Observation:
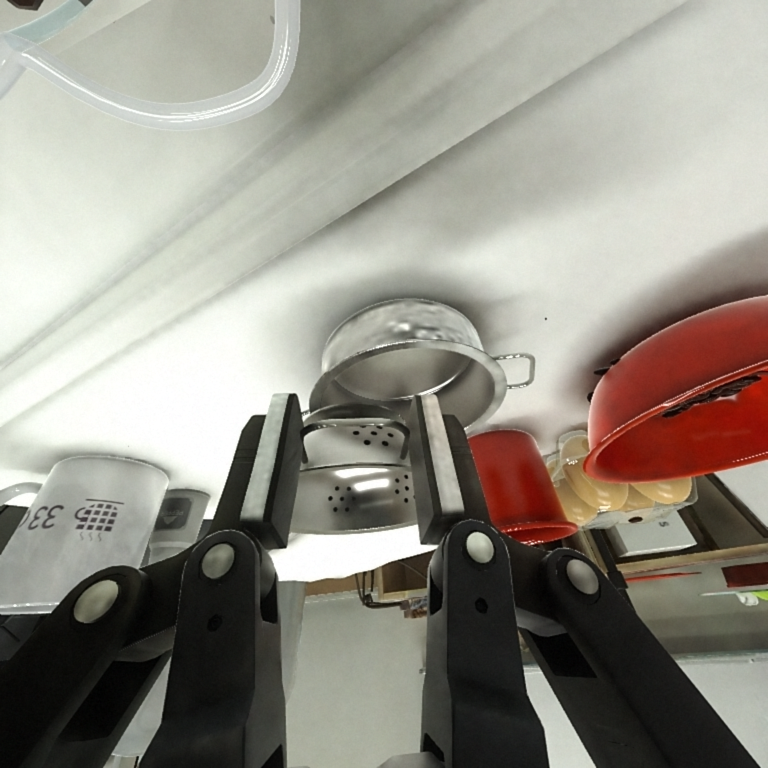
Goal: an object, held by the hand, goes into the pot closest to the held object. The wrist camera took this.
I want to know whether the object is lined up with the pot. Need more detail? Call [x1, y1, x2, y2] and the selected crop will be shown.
[130, 200, 570, 640]
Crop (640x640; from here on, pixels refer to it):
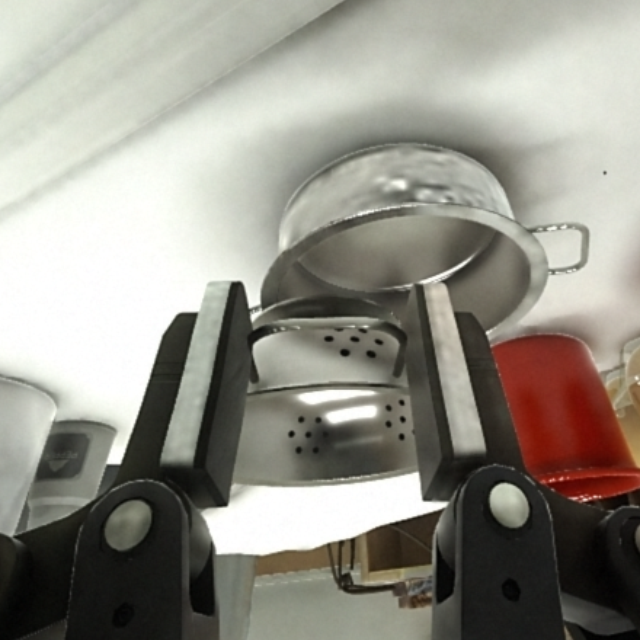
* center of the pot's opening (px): (404, 304)
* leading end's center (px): (325, 337)
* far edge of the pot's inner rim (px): (401, 359)
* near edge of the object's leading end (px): (316, 294)
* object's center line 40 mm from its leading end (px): (327, 449)
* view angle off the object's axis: 61°
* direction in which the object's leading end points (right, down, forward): [-0.08, -0.79, 0.61]
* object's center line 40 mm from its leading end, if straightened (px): (328, 449)
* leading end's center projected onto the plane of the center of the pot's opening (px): (325, 327)
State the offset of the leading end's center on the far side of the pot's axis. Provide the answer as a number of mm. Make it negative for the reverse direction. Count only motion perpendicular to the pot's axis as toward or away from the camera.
11.5
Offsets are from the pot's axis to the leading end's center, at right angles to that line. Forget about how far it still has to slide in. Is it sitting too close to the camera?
No
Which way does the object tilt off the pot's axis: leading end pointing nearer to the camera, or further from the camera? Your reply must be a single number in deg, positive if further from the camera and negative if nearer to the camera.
0
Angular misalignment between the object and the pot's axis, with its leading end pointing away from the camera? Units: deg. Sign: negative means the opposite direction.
0
